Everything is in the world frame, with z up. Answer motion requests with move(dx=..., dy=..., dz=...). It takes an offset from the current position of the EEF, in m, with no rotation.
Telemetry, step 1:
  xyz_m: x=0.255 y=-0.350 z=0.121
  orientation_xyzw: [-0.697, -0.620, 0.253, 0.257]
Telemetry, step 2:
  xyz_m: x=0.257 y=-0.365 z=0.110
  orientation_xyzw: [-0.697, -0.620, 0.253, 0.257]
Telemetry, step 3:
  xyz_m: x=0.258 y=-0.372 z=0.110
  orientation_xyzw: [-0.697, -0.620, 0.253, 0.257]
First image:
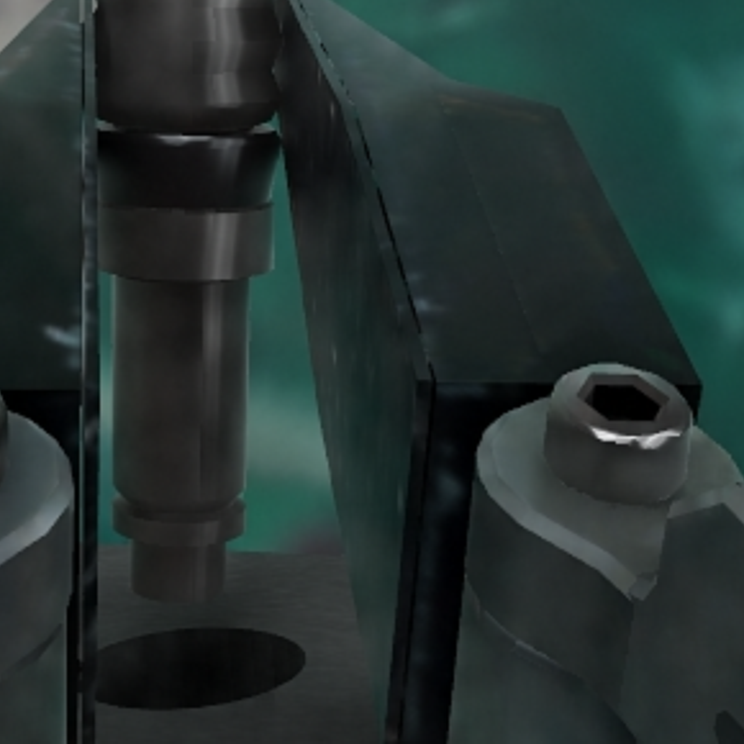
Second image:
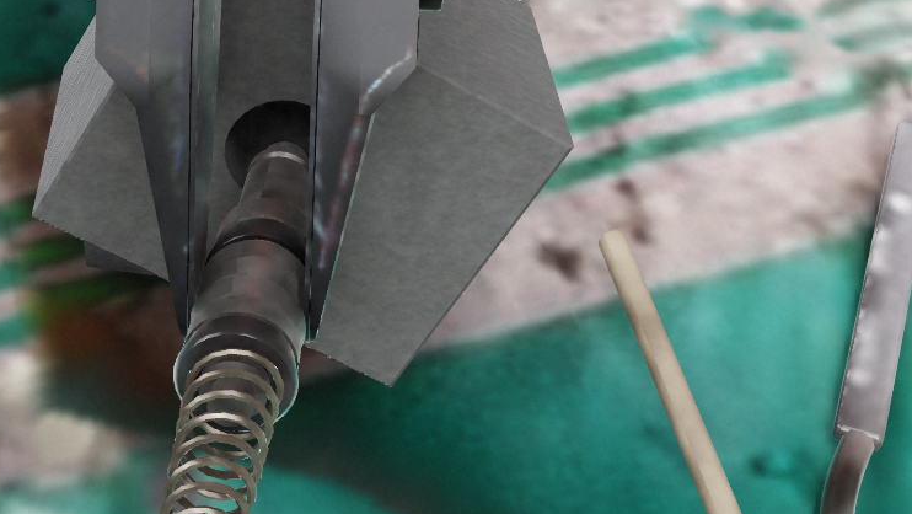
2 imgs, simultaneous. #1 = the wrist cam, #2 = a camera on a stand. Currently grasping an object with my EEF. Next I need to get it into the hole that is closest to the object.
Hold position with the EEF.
move(dx=0.000, dy=0.000, dz=0.000)
